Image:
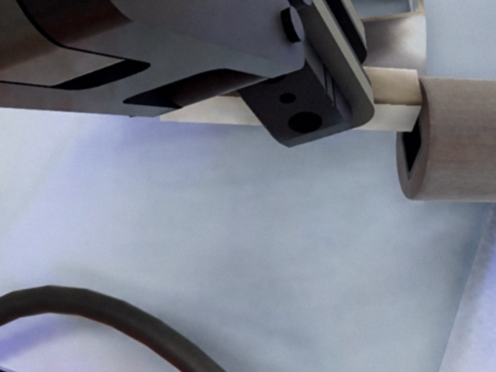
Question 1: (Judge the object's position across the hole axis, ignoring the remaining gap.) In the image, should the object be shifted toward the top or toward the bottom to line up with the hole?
Toward the bottom
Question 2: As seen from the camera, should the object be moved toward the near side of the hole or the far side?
far
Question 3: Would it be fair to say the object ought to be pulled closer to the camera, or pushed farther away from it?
pushed
